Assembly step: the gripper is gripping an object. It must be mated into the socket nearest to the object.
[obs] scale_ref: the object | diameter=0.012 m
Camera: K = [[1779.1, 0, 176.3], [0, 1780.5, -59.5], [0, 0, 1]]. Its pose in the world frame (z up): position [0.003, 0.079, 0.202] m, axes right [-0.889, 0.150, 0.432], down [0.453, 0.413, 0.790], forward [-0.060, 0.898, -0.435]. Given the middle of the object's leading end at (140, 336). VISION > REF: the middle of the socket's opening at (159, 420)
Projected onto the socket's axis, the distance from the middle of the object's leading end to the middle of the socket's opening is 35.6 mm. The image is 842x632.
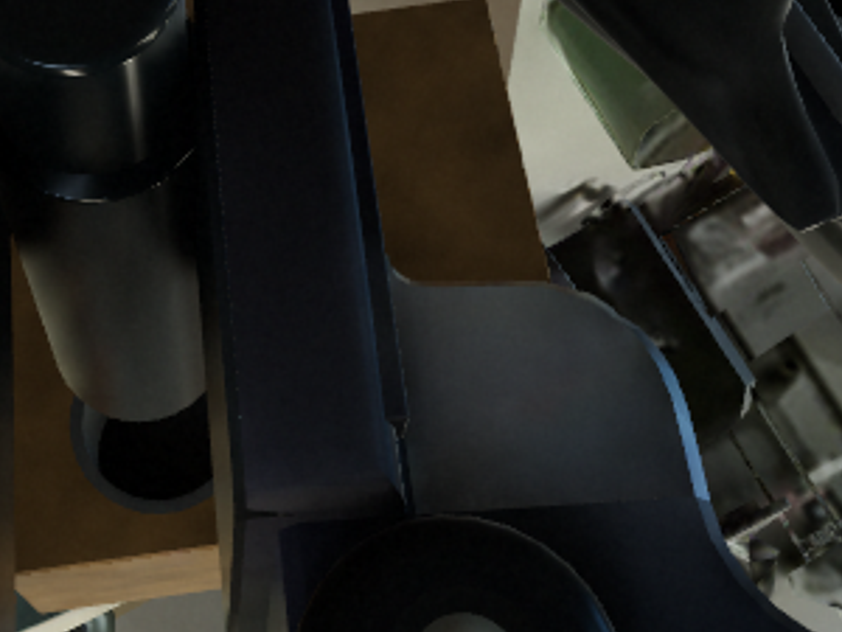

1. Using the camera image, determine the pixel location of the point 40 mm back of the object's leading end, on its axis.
(95, 105)
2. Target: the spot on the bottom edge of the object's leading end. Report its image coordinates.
(139, 423)
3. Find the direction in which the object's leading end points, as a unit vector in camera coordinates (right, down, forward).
[0.04, 0.48, 0.88]
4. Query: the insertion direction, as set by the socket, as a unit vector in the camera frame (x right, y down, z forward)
[0.06, 0.46, 0.89]
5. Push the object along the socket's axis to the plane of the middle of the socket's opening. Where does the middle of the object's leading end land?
(171, 442)
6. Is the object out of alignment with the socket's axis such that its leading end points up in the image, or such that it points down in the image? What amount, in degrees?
down, 1°
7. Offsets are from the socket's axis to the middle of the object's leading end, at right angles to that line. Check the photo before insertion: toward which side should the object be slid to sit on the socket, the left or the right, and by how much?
The left, 1.1 mm
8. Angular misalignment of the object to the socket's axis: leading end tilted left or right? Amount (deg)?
left, 1°
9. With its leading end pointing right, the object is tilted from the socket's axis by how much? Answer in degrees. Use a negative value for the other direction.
-1
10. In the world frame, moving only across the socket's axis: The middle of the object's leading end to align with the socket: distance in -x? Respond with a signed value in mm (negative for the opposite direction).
-0.2
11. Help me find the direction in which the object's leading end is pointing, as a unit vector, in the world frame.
[0.13, 0.99, 0.01]
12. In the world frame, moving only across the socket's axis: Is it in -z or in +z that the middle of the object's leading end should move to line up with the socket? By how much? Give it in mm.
-z, 2.2 mm
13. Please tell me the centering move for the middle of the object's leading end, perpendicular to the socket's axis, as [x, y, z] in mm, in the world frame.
[0.2, 0.0, -2.2]
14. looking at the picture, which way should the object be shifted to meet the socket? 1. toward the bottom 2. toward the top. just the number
2
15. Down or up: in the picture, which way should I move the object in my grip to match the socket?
up
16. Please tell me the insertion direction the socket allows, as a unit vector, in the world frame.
[0.10, 0.99, 0.00]
